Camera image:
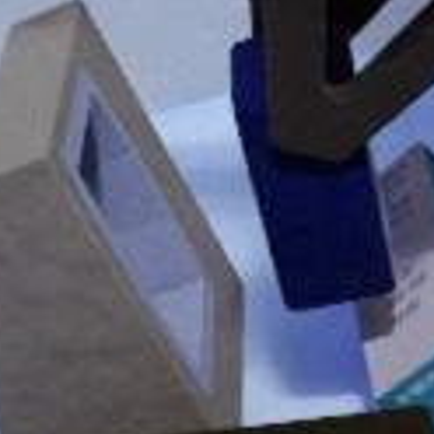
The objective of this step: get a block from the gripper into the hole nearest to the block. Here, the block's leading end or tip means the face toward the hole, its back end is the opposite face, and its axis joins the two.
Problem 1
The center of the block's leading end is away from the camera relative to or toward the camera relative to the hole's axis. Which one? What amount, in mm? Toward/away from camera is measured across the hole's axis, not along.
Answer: Unclear from this view: probably between 5.0 mm toward and 6.0 mm away. A closer look or another angle would help.

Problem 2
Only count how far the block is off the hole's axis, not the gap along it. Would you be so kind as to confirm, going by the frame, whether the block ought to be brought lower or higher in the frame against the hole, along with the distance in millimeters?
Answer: Lower, 1.8 mm

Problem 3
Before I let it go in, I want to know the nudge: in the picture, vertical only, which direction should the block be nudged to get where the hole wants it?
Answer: Down

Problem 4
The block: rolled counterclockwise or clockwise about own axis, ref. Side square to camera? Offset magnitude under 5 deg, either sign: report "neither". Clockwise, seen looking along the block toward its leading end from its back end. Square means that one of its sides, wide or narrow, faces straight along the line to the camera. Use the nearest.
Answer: counterclockwise

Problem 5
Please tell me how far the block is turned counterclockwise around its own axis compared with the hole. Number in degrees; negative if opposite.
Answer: 2

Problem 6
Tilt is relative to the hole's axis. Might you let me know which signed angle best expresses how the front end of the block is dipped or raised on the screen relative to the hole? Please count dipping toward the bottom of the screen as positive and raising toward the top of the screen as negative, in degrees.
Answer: -10°

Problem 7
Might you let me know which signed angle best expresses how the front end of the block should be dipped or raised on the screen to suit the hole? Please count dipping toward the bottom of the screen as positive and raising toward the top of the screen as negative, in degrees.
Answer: +10°

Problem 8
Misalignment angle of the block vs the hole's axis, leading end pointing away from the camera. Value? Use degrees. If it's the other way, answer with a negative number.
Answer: -7

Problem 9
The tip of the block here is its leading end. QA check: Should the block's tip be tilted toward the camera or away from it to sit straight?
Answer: The tip should be tilted 7° away from the camera.
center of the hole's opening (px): [145, 231]
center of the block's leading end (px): [257, 179]
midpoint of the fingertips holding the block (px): [294, 107]
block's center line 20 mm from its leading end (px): [355, 160]
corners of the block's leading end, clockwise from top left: [228, 37], [279, 231], [285, 320], [231, 117]
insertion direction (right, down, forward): [-0.91, 0.35, 0.23]
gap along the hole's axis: 26.0 mm
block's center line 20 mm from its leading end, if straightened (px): [349, 144]
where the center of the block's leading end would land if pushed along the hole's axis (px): [141, 223]
